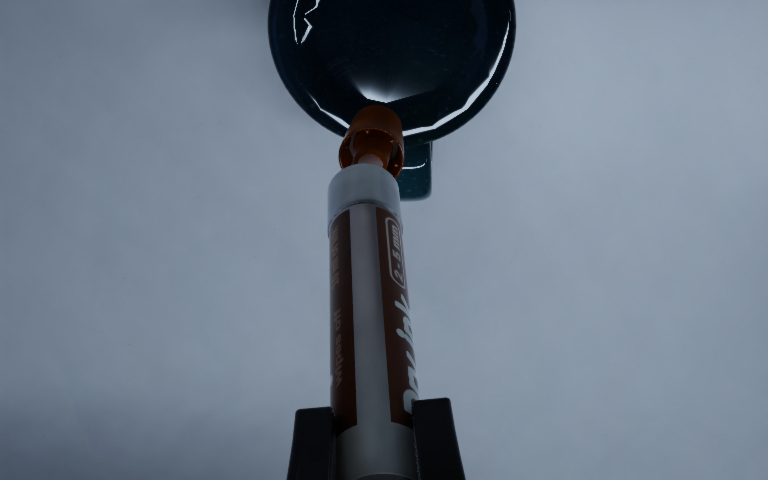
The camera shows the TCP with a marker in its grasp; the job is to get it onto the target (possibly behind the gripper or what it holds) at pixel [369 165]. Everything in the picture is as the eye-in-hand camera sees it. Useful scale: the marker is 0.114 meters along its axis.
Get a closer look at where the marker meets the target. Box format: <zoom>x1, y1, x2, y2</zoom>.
<zoom>250, 120, 440, 310</zoom>
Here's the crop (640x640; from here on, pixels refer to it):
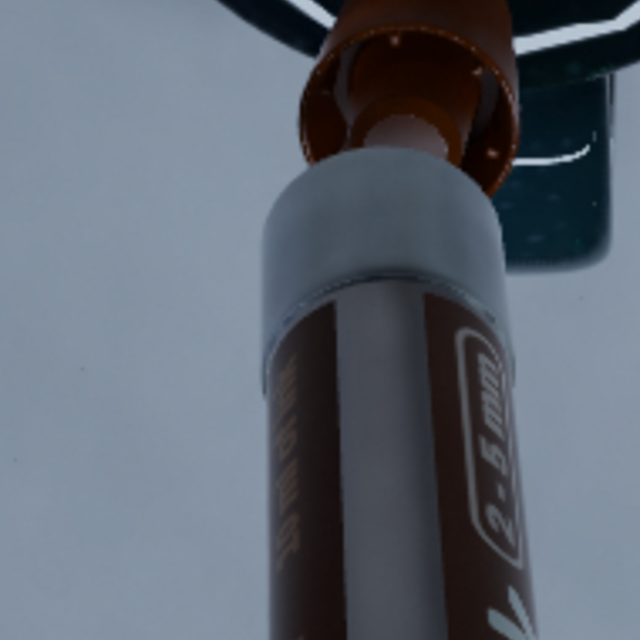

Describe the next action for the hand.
Swing the marker's back end 8° to the left and 10° toward the viewer, pivoting on its leading end. Then guide it straight on.

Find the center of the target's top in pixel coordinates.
[403, 154]

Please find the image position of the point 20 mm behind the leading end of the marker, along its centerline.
[390, 412]

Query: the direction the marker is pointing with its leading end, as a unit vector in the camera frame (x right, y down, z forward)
[-0.05, -0.62, 0.78]

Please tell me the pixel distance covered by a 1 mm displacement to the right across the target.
12.6

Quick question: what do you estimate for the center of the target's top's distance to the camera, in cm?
24.8 cm

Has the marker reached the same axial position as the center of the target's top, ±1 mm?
No

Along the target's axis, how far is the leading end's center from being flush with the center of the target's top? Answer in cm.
1.71 cm

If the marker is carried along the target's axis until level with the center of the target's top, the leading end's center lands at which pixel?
[399, 155]

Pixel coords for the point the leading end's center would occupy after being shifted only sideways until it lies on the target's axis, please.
[385, 243]

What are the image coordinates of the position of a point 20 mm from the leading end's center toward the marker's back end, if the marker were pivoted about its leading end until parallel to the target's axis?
[356, 365]
